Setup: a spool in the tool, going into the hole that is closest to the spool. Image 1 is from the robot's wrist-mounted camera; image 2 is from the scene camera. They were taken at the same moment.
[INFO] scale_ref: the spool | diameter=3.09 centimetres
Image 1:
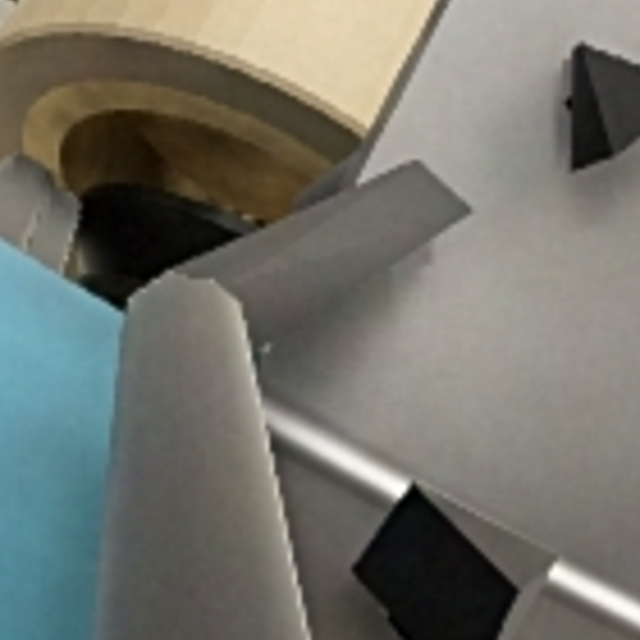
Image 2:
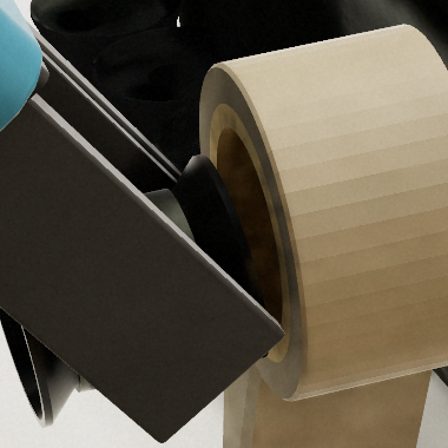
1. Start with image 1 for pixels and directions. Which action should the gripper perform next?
Swing the spool's rear end 6° towards the camera, pivoting on its leading end. Shift the spool 3.3 mm left and 1.5 mm towards the camera. Then push it straight in.

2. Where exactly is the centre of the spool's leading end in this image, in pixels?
(236, 288)

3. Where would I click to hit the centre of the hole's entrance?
(223, 230)

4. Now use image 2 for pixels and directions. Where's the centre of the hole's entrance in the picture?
(248, 232)

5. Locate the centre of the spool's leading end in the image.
(232, 255)

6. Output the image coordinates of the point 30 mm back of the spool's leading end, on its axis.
(37, 317)

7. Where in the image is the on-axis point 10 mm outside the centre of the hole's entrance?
(183, 247)

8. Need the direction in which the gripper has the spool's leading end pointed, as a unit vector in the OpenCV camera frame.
[0.95, -0.29, 0.14]

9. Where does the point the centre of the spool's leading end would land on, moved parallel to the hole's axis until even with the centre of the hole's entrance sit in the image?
(256, 250)

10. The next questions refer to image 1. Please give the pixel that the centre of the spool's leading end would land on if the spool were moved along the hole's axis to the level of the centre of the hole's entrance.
(253, 254)

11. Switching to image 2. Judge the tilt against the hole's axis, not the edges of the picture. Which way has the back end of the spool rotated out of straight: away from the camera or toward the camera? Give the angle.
Away from the camera, 3°

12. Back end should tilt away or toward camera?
toward
